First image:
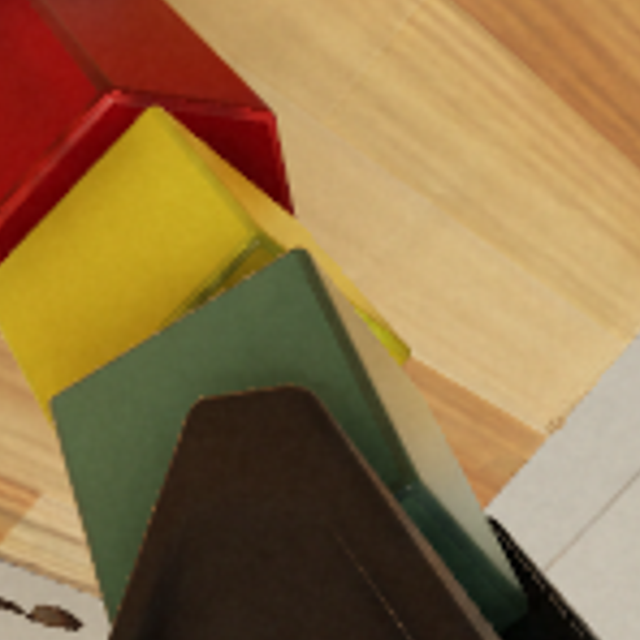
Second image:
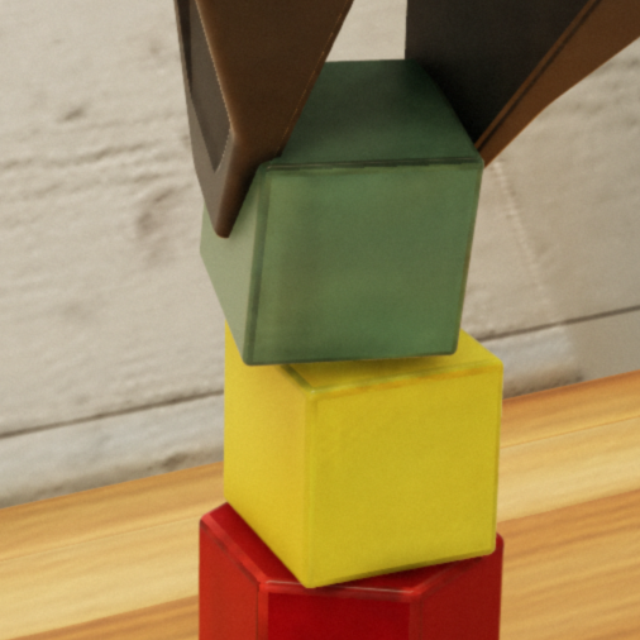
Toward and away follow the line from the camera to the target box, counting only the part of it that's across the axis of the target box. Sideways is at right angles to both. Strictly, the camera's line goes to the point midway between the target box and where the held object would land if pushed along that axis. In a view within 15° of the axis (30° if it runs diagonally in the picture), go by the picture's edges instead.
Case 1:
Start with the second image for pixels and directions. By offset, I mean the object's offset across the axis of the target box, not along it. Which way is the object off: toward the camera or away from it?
Toward the camera, 1.1 mm.

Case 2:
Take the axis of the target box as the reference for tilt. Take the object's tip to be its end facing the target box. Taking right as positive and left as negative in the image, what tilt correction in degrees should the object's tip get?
5°

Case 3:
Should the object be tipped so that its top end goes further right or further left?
left

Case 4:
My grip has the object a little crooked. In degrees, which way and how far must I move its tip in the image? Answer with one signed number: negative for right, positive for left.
-5°

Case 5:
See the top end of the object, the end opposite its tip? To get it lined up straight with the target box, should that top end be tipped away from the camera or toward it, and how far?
Away from the camera, 9 degrees.

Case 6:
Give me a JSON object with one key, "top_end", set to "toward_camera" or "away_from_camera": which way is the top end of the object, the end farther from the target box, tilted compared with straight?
{"top_end": "toward_camera"}

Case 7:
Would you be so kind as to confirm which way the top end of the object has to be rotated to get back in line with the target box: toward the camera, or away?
Away

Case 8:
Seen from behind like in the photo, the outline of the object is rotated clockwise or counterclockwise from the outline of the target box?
clockwise

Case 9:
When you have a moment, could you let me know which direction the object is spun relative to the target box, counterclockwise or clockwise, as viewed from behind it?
Clockwise

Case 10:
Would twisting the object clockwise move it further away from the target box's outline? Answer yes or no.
Yes

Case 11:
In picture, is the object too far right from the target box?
No
